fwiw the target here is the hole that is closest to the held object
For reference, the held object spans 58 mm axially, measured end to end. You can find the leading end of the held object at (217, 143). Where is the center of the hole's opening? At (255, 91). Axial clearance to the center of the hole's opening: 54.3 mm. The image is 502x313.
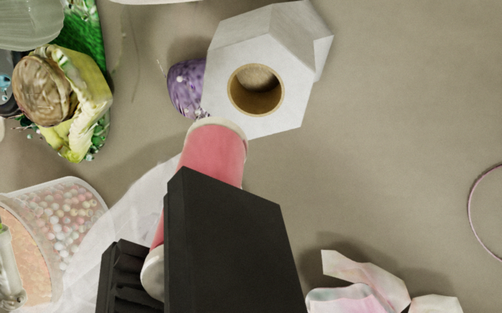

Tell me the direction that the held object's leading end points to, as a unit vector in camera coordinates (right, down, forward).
[0.07, -0.59, 0.80]
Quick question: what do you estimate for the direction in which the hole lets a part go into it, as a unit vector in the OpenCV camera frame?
[0.08, -0.56, 0.82]
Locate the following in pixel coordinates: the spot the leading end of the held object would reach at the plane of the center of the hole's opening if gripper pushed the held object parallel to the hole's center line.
(235, 74)
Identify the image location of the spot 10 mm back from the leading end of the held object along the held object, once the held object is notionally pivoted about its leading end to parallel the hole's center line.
(212, 160)
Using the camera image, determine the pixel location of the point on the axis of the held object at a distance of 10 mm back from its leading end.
(213, 161)
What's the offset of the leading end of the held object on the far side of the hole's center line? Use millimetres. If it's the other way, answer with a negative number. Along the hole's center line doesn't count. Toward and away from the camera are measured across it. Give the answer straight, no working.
-5.6
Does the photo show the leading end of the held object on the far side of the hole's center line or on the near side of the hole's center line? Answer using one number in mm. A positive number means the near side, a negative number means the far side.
5.6
